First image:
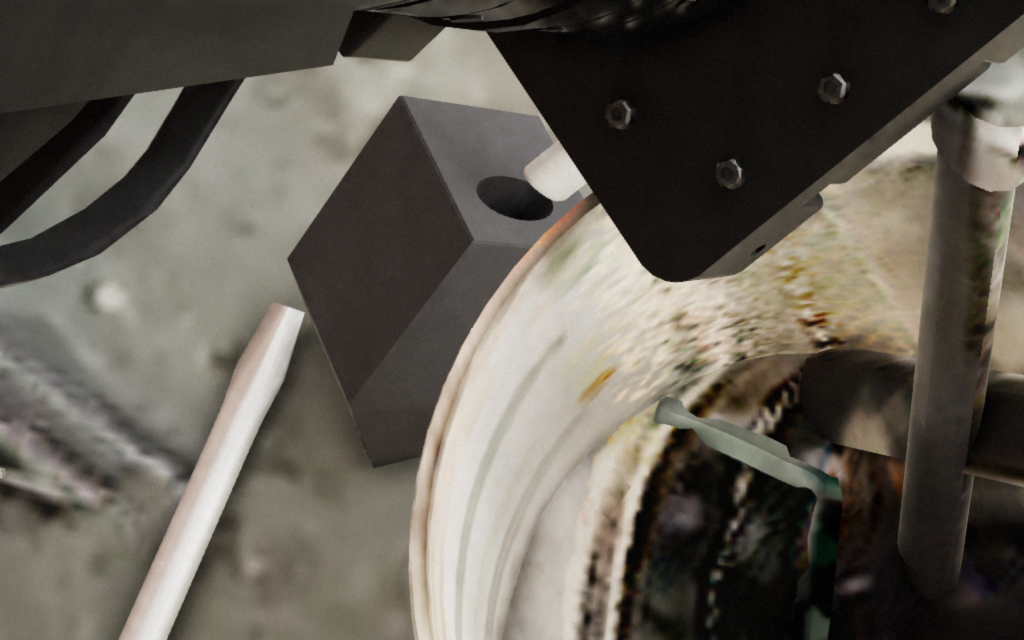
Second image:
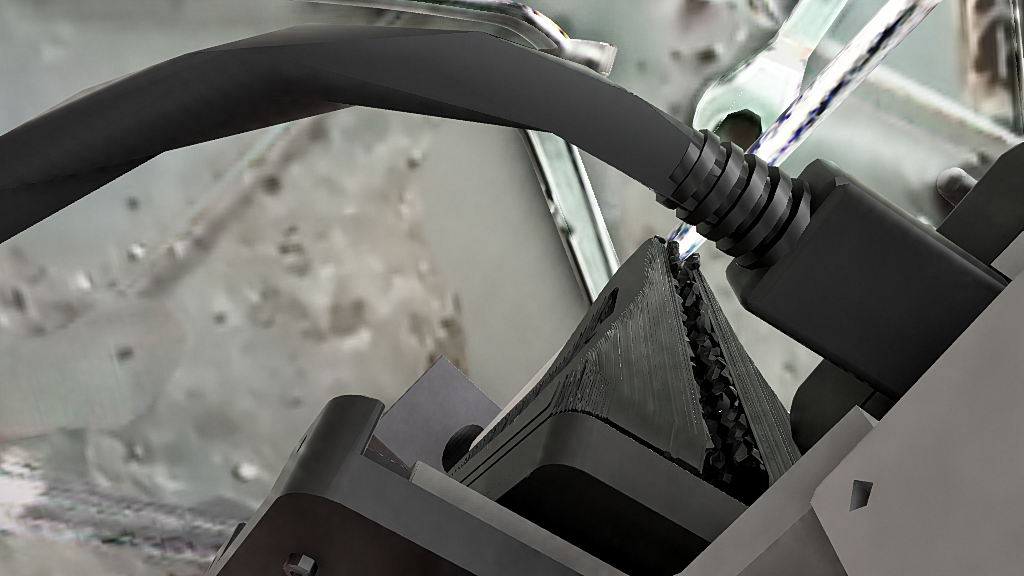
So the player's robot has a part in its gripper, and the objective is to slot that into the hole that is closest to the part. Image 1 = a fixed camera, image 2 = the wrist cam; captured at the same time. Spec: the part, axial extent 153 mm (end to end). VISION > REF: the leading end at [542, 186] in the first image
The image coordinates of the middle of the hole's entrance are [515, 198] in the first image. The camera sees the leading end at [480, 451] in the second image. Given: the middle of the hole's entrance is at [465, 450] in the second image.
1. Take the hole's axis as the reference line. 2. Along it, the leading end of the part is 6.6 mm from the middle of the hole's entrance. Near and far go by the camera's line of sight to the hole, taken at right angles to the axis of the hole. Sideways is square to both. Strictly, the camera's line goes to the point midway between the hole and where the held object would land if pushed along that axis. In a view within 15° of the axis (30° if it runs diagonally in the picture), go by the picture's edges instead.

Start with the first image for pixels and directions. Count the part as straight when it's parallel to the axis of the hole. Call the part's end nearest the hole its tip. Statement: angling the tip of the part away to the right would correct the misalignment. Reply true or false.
true

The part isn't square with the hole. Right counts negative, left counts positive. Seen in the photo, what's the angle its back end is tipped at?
-13.3°

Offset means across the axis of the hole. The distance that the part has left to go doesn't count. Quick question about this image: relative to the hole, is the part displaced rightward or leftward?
It's displaced rightward.

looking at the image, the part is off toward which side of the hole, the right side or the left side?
the right side

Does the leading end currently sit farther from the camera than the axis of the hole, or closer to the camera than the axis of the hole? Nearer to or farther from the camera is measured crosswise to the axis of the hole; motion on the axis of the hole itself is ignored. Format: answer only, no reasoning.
Closer

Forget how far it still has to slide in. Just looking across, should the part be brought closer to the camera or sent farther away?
farther away

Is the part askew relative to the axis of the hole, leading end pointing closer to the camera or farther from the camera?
Closer
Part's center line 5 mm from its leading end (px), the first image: [563, 168]
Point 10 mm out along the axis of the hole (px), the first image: [545, 159]
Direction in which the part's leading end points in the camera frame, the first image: [-0.75, 0.58, 0.33]
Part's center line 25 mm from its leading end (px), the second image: [528, 401]
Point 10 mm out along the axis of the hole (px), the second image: [475, 439]
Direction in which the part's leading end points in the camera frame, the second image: [-0.51, 0.62, 0.60]
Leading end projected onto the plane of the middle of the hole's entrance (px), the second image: [473, 457]
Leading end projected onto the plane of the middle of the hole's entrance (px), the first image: [522, 211]
